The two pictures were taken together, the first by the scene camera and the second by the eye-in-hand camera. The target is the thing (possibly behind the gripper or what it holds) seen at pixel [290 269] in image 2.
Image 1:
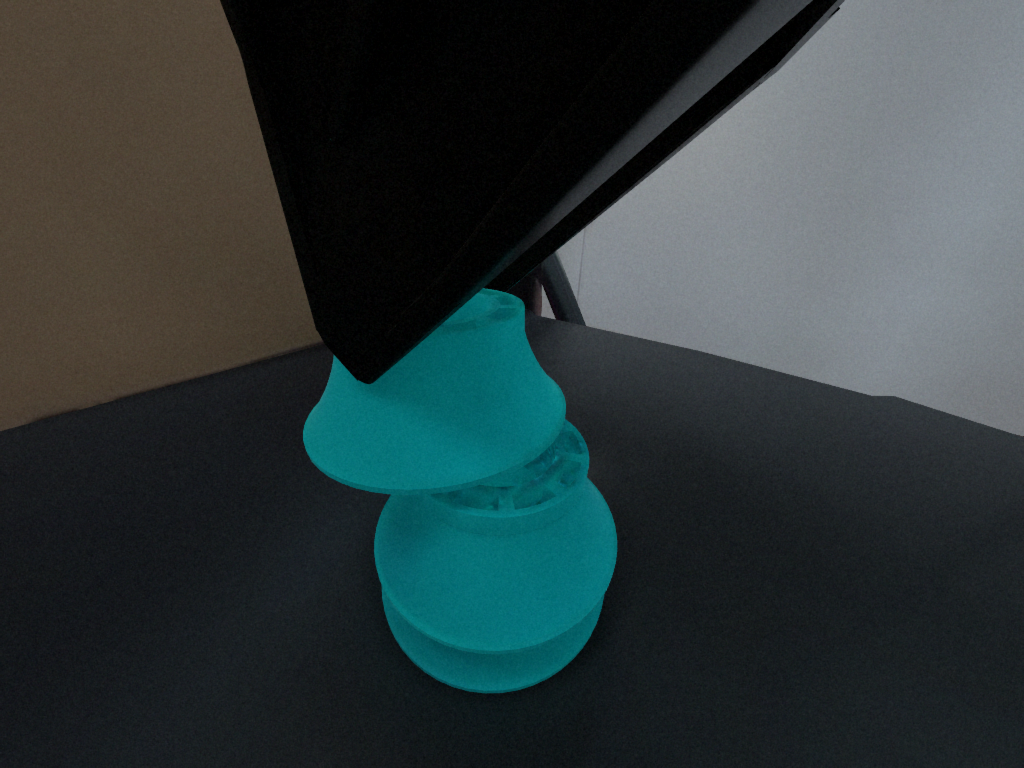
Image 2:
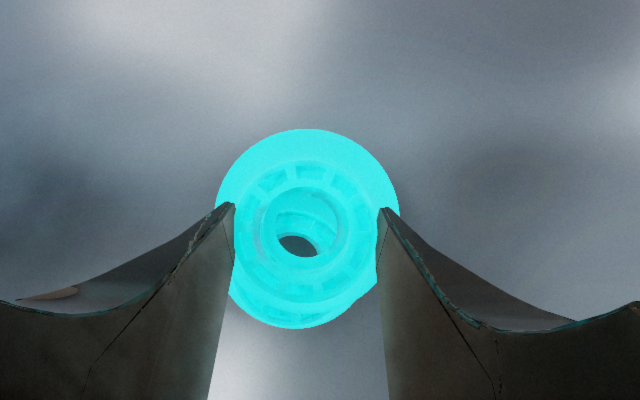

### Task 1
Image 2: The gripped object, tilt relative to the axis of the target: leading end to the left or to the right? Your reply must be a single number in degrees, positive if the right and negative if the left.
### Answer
0
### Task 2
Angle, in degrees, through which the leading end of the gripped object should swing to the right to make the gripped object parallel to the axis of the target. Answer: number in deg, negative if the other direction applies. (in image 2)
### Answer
0
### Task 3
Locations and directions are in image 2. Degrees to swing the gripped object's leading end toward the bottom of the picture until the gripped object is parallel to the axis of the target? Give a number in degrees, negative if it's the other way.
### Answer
-3
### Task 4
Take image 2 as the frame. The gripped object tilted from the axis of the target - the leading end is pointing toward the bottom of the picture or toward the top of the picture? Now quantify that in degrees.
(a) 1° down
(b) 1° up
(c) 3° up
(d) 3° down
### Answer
d
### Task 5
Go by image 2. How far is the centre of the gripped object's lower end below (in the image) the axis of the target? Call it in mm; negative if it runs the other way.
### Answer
-17.5
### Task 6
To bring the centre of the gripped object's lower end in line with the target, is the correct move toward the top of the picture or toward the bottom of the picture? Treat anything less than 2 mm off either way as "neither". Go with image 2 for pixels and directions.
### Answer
down
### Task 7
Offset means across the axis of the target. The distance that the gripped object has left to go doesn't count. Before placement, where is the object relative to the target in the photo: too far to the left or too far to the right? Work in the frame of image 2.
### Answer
It's too far to the right.
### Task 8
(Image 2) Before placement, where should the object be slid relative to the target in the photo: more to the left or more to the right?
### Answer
It should be slid more to the left.
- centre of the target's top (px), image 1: [499, 444]
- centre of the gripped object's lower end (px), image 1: [442, 403]
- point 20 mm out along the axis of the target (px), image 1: [501, 368]
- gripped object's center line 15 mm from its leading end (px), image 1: [436, 349]
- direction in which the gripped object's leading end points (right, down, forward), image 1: [0.01, 0.89, 0.46]
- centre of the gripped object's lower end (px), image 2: [306, 222]
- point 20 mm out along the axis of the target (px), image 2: [286, 285]
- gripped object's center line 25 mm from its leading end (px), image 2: [304, 232]
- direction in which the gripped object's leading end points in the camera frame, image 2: [0.00, -0.08, 1.00]
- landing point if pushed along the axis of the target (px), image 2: [307, 220]
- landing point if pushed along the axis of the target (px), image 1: [443, 417]
